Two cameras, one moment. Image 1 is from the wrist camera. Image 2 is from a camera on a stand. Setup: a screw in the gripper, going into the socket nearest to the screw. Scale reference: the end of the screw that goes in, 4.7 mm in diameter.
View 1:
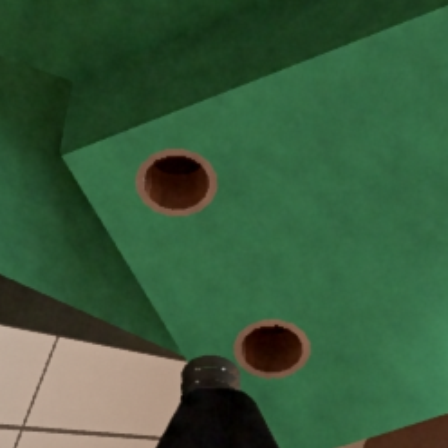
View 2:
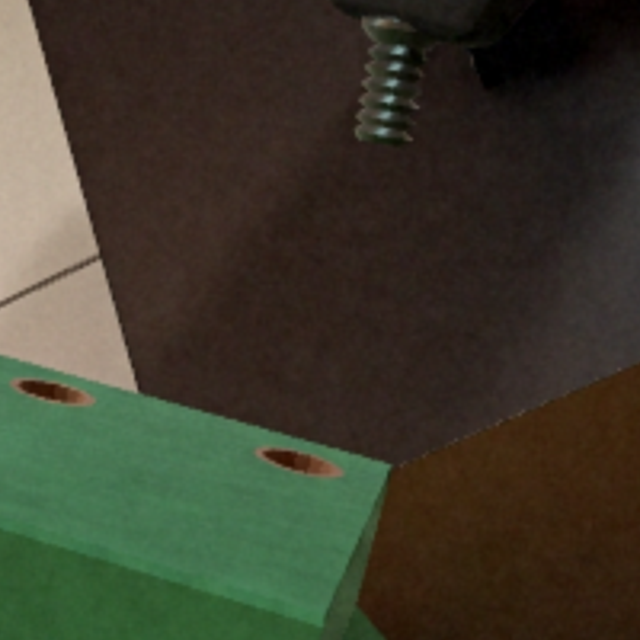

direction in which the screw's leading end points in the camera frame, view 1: [0.04, -0.54, 0.84]
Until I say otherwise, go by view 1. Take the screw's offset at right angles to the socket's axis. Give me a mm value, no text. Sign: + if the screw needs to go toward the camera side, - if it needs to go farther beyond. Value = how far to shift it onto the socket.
-2.2
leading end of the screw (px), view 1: (210, 370)
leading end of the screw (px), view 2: (380, 143)
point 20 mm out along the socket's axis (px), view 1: (169, 318)
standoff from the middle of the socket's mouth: 0.0286 m
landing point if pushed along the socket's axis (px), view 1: (213, 165)
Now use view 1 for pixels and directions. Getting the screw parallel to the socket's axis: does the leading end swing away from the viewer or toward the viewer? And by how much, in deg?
away, 3.5 degrees
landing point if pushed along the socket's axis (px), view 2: (295, 472)
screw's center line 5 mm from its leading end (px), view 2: (392, 82)
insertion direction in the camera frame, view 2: [-0.22, 0.96, 0.20]
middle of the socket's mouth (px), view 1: (176, 182)
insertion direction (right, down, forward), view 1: [0.04, -0.49, 0.87]
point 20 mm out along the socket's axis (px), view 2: (355, 240)
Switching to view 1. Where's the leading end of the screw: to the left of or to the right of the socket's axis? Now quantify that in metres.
right, 0.0036 m
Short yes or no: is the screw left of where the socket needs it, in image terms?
No
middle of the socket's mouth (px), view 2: (299, 461)
